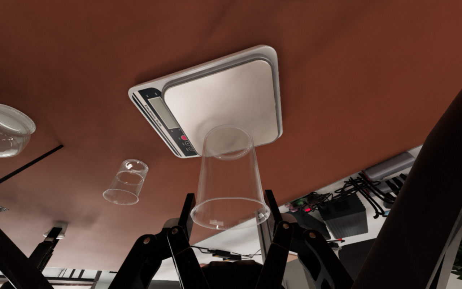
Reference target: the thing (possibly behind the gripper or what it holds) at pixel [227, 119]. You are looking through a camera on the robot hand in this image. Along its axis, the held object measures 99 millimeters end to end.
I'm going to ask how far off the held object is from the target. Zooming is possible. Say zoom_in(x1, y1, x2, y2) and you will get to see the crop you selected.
zoom_in(110, 0, 340, 230)
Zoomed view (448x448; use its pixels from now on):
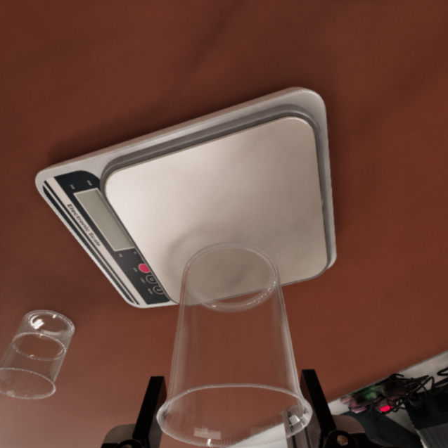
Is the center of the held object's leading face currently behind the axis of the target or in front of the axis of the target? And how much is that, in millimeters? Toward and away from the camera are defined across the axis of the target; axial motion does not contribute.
16 mm behind
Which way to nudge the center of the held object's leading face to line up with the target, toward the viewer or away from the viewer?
Toward
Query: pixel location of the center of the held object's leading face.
(230, 277)
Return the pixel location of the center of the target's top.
(229, 232)
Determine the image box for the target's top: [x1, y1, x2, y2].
[91, 106, 330, 309]
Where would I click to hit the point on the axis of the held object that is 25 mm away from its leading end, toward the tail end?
(231, 304)
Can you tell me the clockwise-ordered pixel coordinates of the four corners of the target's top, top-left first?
(91, 177), (314, 106), (330, 274), (177, 309)
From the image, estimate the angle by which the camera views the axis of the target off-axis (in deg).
36
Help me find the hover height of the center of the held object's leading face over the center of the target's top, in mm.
30
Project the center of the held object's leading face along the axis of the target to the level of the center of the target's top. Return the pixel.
(229, 250)
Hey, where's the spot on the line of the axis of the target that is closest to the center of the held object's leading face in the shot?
(230, 259)
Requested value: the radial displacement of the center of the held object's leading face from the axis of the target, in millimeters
16
